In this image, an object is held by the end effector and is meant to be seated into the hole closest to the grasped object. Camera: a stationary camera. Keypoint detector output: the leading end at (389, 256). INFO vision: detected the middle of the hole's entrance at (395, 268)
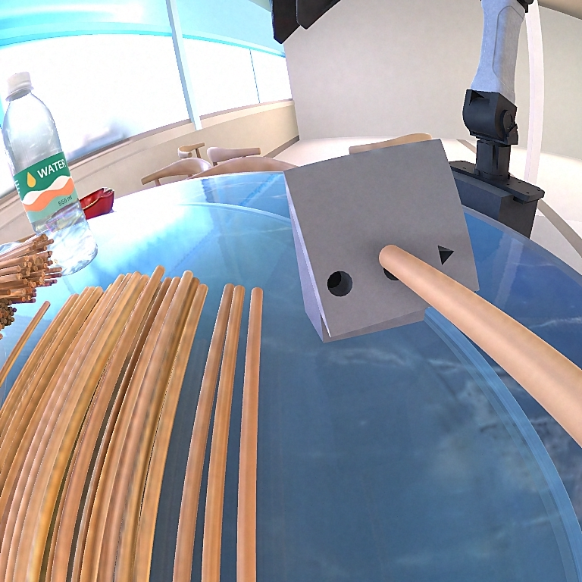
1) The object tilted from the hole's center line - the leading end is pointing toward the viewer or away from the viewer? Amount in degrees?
7 deg toward

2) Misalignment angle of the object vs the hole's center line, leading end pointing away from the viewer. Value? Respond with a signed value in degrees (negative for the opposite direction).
-7

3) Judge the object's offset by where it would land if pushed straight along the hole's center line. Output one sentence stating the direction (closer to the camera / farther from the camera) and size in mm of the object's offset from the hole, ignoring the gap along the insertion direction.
The object is 5.1 mm closer to the camera.

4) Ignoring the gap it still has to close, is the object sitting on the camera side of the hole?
Yes

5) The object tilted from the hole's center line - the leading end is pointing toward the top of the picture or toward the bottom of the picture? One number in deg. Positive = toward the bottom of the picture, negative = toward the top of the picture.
-13

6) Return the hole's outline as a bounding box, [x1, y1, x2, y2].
[383, 255, 406, 280]

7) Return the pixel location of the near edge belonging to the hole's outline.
(383, 266)

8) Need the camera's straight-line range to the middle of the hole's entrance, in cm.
9.7 cm

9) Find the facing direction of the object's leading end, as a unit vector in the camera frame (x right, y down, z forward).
[-0.09, -0.36, 0.93]

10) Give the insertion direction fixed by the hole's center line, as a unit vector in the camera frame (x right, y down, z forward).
[0.02, -0.12, 0.99]

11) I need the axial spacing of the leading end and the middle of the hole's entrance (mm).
8.8

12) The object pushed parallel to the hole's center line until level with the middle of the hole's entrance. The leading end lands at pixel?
(381, 256)
